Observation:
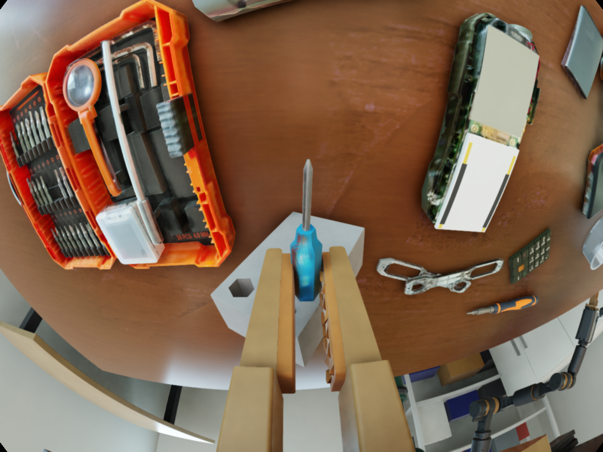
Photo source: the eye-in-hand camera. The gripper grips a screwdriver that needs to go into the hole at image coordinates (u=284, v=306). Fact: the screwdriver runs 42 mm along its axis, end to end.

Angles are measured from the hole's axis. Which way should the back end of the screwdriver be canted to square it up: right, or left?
It should be canted left.
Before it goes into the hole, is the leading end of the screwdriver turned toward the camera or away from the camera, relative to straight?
away
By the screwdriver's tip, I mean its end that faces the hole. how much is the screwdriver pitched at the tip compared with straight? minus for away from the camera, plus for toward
-4°
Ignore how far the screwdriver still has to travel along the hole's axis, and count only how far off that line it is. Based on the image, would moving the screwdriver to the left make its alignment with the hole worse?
No
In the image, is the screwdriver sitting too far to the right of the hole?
Yes
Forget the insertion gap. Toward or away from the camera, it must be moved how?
Away from the camera
